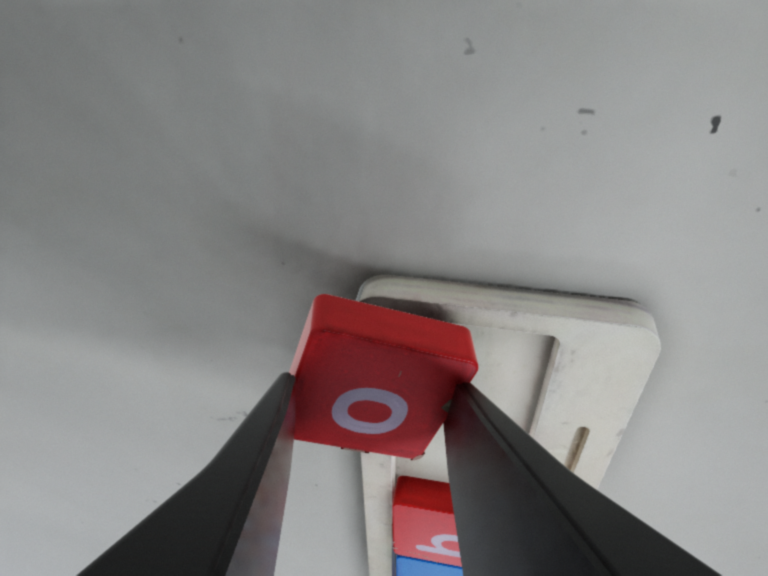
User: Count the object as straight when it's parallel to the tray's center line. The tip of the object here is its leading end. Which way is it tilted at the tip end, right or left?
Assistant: left
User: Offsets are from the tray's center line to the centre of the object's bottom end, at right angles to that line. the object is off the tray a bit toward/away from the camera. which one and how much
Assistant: toward, 26.4 mm
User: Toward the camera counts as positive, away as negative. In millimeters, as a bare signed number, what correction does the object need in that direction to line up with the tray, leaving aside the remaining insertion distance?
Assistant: -26.4
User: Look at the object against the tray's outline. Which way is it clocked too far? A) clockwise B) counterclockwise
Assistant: A
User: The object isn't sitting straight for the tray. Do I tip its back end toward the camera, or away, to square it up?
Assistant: Away
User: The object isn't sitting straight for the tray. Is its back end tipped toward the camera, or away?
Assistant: Toward
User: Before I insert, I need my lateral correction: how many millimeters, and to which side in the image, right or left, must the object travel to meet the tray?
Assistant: 21.7 mm, right
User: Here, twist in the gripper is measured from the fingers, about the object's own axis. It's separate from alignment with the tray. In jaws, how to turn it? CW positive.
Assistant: -13°
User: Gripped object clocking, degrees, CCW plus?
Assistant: -13°
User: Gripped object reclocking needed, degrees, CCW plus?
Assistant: +13°
